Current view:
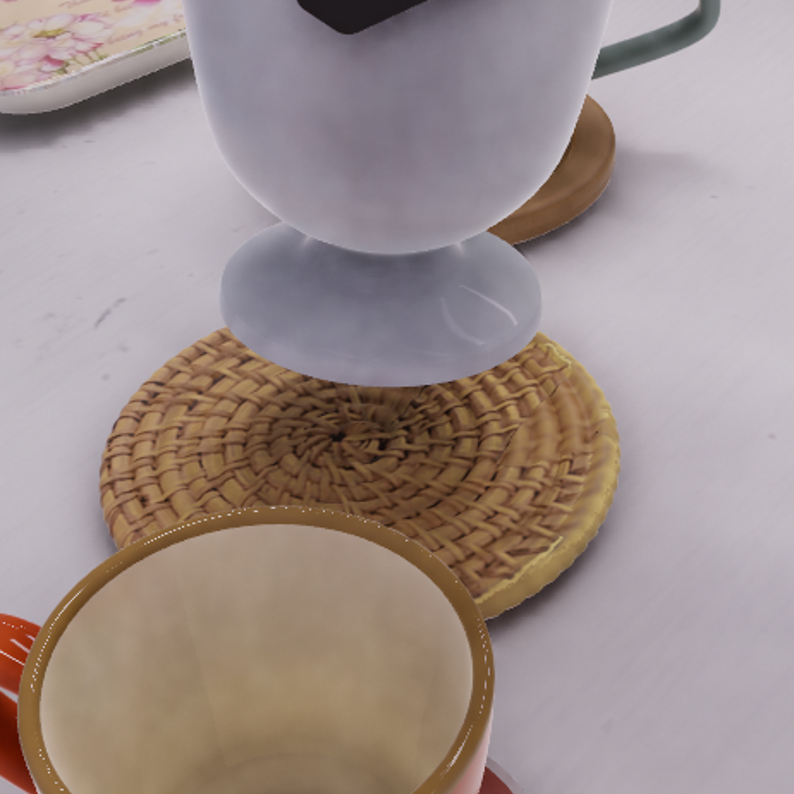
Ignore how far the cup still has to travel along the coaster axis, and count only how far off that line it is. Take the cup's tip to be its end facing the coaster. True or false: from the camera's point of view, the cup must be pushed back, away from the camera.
False
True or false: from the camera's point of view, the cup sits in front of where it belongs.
False
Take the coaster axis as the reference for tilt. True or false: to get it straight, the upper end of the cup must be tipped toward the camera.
True
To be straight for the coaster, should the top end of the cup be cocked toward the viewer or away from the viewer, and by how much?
Toward the viewer, 5°
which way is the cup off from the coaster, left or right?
right
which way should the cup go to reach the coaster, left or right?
left
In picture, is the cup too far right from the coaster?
Yes
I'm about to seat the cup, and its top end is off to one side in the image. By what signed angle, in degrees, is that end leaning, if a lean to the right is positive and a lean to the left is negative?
6°
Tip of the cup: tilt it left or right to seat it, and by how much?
Right by 6°
